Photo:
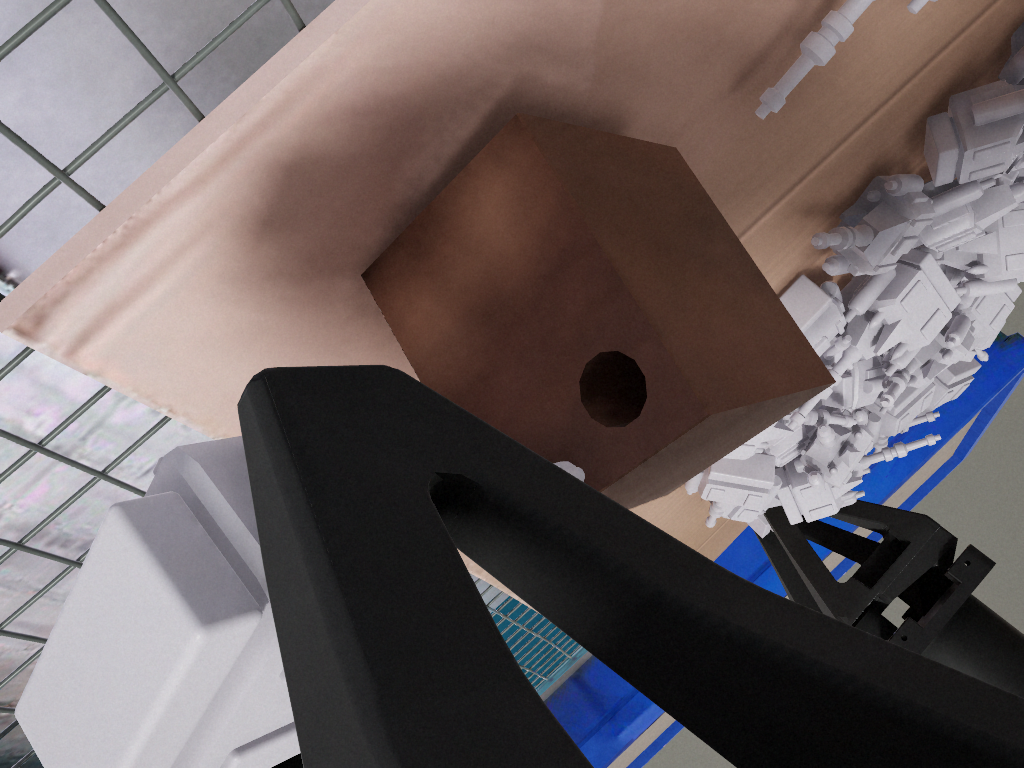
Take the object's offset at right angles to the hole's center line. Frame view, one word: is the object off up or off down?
down

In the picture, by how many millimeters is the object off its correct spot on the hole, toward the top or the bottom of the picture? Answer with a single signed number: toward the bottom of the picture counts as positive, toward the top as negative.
+10 mm
